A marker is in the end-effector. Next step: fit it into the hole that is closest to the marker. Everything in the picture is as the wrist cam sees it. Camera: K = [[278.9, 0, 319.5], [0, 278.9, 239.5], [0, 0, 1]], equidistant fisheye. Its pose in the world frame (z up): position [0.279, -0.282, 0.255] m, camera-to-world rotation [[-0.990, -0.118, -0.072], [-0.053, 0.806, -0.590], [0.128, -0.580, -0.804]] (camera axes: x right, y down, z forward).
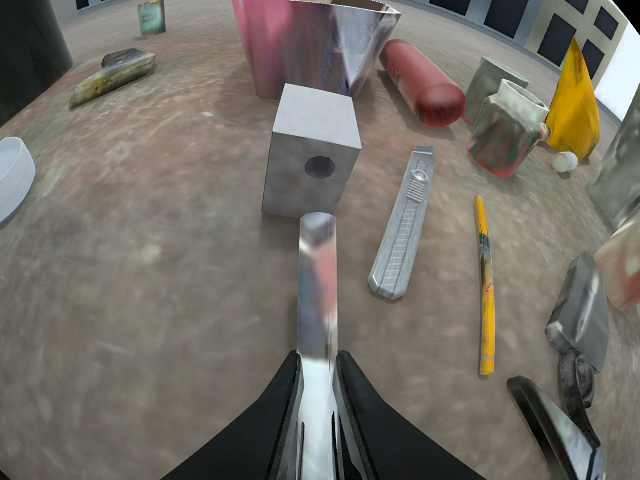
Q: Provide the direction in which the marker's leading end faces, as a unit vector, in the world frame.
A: [0.08, -0.97, 0.22]
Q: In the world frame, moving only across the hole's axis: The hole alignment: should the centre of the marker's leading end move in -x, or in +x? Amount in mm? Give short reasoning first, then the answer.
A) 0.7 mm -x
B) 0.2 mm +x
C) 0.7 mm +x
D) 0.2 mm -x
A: Move right ≈ 0.5 mm, along [-0.99, -0.05, 0.12]
Move away from the camera ≈ 1.7 mm, along [-0.12, -0.01, -0.99]
x: 0.5 × -0.99 + 1.7 × -0.12 = -0.7 mm
Final answer: A
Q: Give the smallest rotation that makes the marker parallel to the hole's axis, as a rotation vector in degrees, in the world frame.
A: [13, 1, -2]
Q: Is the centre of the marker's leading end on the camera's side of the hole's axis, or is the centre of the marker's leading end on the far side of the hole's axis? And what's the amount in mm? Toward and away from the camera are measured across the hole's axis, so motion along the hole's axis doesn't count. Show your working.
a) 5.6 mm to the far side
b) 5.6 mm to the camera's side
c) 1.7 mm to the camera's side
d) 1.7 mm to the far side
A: Leading end at [318, 220], hole at [319, 167]
Gap along the axis ≈ 34.7 mm
Pushed straight in, it lands at [318, 164]
Its miss has a component of 2.8 px towards the camera
Scale that way ≈ 1.6 px/mm
Offset = 2.8 / 1.6 = 1.7 mm
Final answer: c
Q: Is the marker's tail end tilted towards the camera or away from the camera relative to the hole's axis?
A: Away
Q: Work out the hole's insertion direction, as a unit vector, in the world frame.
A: [0.05, -1.00, 0.00]
